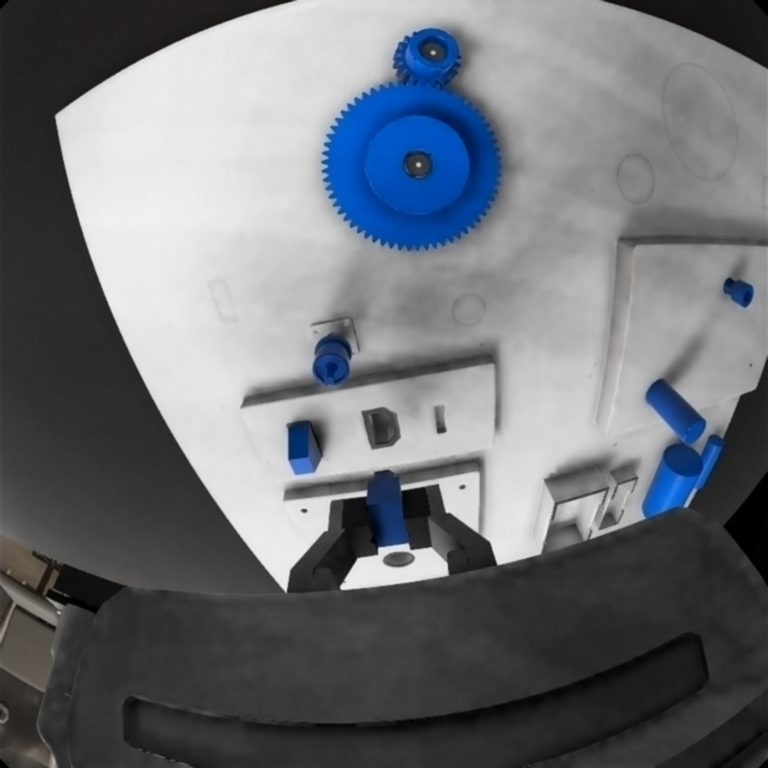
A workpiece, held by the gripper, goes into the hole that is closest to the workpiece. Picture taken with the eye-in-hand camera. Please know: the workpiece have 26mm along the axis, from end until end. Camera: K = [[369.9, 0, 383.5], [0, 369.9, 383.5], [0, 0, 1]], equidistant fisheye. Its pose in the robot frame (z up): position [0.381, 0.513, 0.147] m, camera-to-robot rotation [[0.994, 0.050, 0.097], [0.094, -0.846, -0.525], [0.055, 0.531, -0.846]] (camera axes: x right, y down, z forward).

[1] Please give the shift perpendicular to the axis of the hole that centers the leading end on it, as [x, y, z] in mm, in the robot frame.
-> [-1.5, 9.3, 0.0]

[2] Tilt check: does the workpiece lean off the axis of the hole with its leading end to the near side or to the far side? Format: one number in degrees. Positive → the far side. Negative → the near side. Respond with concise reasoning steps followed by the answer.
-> If it were straight, the workpiece would be seen about 48° from end-on
It's seen about 33° from end-on
Its back end leans 48 - 33 = 15° to the near side, so its leading end points to the far side
=> 15

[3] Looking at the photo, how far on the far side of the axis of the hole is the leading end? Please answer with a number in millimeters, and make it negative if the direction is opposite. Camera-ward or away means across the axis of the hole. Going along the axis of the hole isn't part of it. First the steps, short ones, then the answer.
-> Leading end at (387, 486), hole at (382, 428)
Gap along the axis ≈ 27.4 mm
Pushed straight in, it lands at (383, 443)
Its miss has a component of 15.3 px to the far side
Scale that way ≈ 1.62 px/mm
Offset = 15.3 / 1.62 = 9.4 mm
=> 9.4

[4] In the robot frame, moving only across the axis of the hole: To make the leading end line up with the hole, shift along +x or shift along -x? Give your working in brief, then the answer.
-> Move right ≈ 0.0 mm, along [0.99, 0.16, 0.00]
Move to the far side ≈ -9.4 mm, along [0.16, -0.99, 0.00]
x: 0.0 × 0.99 + -9.4 × 0.16 = -1.5 mm
=> -x

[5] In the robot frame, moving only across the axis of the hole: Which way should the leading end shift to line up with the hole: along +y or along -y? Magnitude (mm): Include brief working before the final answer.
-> Move right ≈ 0.0 mm, along [0.99, 0.16, 0.00]
Move to the far side ≈ -9.4 mm, along [0.16, -0.99, 0.00]
y: 0.0 × 0.16 + -9.4 × -0.99 = 9.3 mm
=> +y, 9.3 mm

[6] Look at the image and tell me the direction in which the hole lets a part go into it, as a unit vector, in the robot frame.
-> [0.00, 0.00, -1.00]

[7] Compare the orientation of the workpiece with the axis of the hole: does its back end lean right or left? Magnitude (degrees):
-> left, 1°
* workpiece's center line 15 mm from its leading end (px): (388, 507)
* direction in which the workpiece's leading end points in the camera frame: [-0.02, -0.30, 0.95]
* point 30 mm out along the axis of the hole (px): (386, 475)
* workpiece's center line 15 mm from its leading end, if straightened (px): (389, 514)
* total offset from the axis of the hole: 9.4 mm
